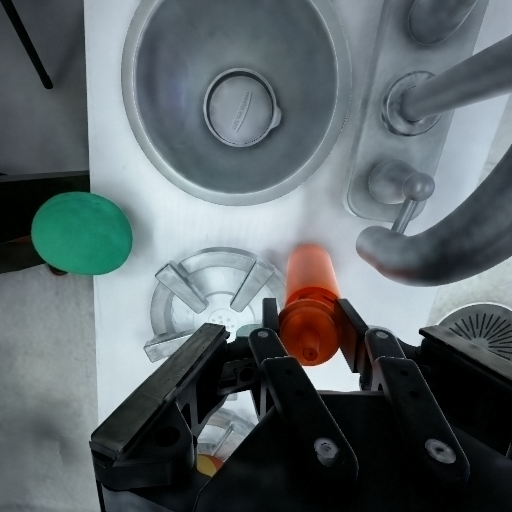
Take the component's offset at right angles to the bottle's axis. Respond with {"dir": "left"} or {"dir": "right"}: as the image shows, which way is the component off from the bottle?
{"dir": "left"}
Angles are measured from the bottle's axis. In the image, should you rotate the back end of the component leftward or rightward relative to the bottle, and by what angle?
Leftward, 3°
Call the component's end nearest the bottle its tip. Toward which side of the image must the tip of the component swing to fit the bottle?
Right
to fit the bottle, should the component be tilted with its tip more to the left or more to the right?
right
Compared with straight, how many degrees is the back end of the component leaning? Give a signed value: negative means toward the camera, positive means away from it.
-13°
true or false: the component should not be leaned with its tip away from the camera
true
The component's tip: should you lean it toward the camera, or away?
toward
